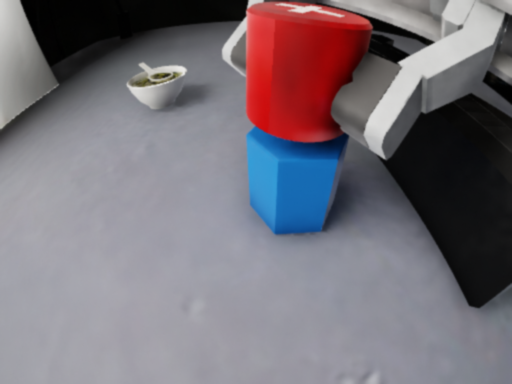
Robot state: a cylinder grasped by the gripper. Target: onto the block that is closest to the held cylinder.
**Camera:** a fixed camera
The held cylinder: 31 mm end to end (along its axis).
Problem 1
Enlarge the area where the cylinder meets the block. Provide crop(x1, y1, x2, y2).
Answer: crop(190, 0, 450, 260)
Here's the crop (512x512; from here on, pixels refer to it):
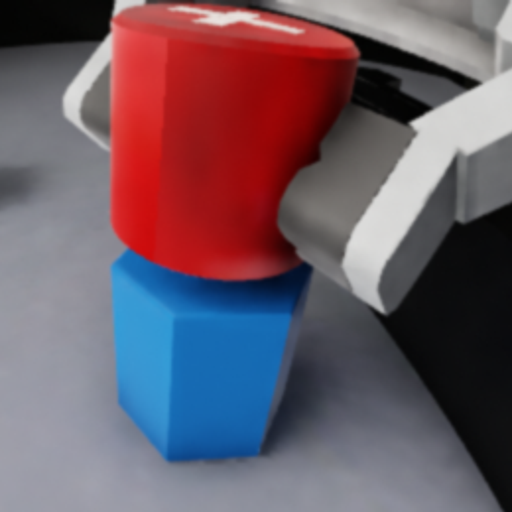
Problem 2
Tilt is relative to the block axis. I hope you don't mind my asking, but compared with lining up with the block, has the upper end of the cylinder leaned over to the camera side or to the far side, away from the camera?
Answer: Camera side
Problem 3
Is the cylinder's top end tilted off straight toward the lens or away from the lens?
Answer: Toward the lens, 3 degrees.
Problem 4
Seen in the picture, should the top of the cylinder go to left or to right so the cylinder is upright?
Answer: left
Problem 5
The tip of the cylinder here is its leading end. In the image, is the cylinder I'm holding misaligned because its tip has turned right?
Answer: No
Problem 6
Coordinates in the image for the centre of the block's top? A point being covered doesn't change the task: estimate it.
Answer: [216, 259]
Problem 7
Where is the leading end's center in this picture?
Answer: [212, 222]
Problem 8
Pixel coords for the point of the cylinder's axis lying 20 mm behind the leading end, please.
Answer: [229, 97]
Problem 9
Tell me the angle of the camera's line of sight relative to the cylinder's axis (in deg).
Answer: 60
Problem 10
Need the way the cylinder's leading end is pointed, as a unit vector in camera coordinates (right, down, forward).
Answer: [-0.03, 0.67, 0.74]
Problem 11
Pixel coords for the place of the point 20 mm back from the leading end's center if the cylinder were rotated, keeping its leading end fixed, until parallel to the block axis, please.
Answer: [220, 94]
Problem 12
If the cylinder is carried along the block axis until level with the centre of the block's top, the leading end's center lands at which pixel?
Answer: [210, 256]
